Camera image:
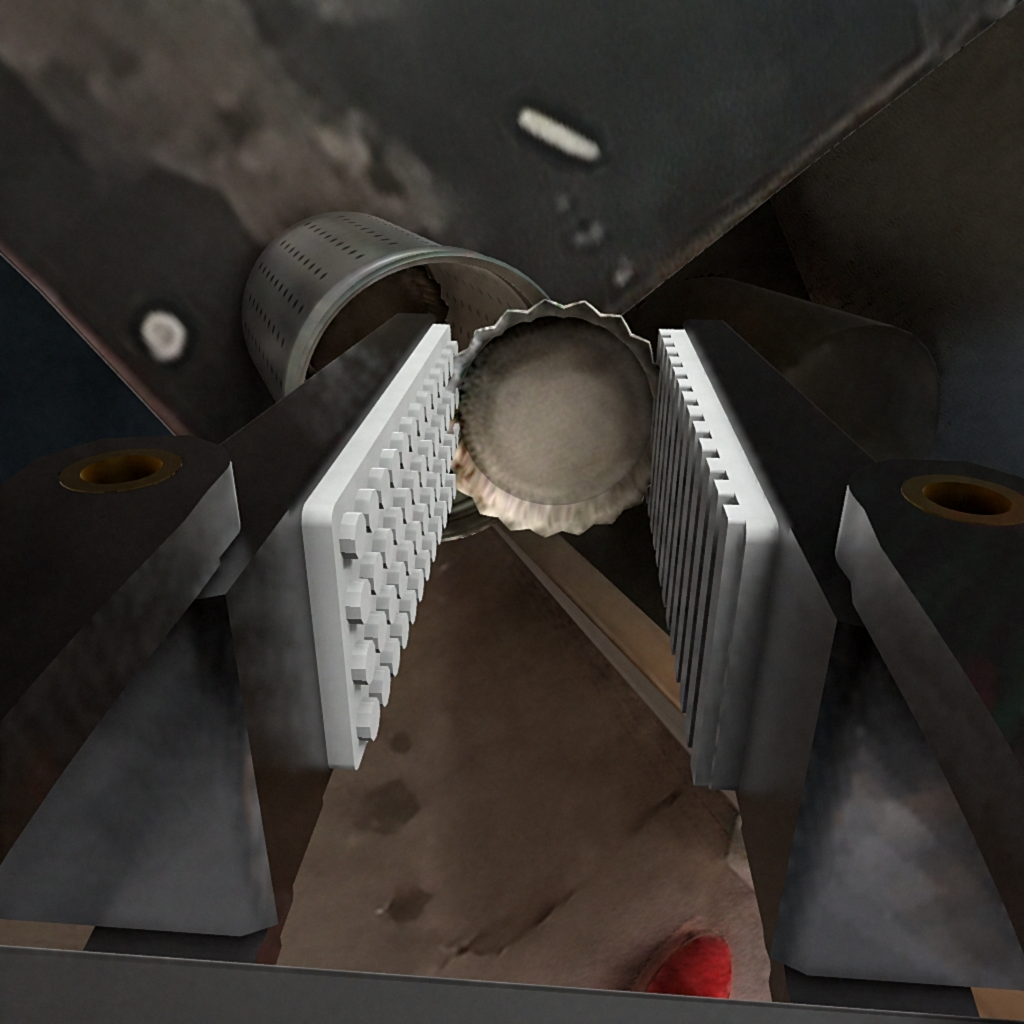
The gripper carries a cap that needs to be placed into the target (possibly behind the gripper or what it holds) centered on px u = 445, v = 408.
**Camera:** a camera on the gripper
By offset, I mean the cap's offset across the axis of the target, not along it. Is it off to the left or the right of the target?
right
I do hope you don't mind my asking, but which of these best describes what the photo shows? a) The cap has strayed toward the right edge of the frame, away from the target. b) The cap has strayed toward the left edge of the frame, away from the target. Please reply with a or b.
a
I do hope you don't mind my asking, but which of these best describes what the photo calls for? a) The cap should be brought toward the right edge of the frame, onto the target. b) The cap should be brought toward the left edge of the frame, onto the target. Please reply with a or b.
b
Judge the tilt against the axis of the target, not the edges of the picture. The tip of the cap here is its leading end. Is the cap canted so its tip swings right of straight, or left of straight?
Right
